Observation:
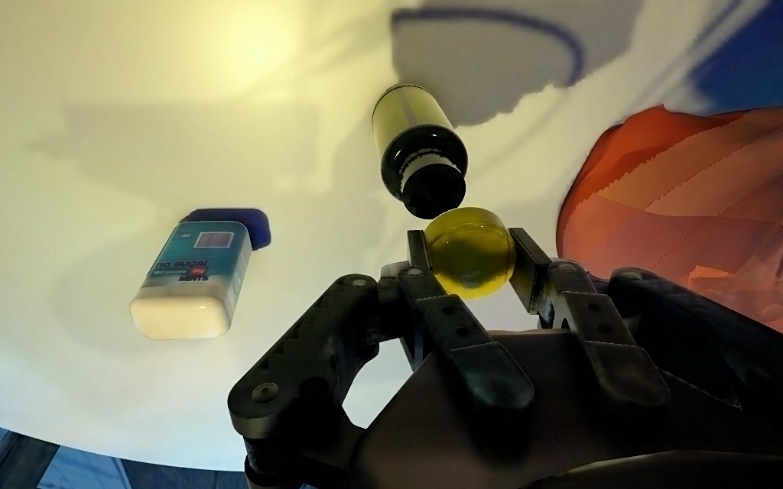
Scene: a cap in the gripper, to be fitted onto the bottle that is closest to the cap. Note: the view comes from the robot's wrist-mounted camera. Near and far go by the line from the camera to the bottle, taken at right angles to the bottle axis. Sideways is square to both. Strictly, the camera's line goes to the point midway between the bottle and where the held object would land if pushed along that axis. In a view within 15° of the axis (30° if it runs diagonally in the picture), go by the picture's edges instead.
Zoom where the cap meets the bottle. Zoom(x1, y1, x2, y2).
zoom(370, 110, 580, 320)
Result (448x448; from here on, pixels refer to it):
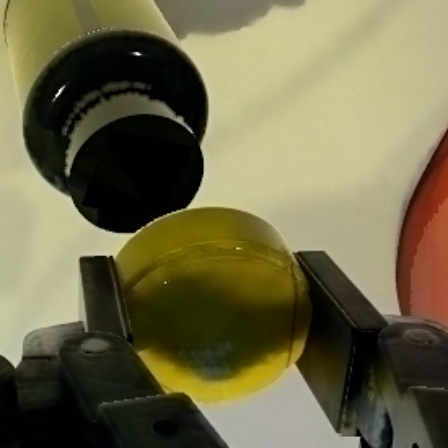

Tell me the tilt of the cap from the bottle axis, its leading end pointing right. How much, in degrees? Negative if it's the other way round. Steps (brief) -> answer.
Leading end at (198, 283)
10 mm back along its center line: (207, 315)
If it were straight, that would be at (211, 314)
The difference has a component of 3.8 px left
At about 5.04 px/mm, that's 3.8 / 5.04 = 0.8 mm
Its tail end leans asin(0.8 / 10) = 5° that way, so its leading end points right
Answer: 5

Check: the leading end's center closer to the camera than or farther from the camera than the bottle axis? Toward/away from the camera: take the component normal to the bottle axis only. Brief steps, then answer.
Leading end at (198, 283), bottle at (136, 176)
Gap along the axis ≈ 33.0 mm
Pushed straight on, it lands at (163, 201)
Its miss has a component of 33.0 px farther from the camera
Scale that way ≈ 3.46 px/mm
Offset = 33.0 / 3.46 = 9.5 mm
Answer: Farther

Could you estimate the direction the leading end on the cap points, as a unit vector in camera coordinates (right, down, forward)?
[-0.03, -0.64, 0.77]
